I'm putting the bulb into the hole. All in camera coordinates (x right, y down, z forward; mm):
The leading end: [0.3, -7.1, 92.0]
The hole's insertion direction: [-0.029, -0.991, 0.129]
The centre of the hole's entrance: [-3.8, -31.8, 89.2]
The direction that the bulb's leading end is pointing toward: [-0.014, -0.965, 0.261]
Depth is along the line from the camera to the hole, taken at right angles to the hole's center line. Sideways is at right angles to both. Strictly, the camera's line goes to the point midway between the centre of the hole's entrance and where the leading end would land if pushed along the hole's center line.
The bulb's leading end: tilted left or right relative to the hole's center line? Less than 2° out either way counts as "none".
none

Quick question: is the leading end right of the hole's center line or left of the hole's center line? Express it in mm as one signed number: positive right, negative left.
3

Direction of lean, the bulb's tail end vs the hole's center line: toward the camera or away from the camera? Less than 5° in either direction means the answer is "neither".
Toward

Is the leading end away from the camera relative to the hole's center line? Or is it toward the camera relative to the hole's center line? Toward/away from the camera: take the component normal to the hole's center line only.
Away
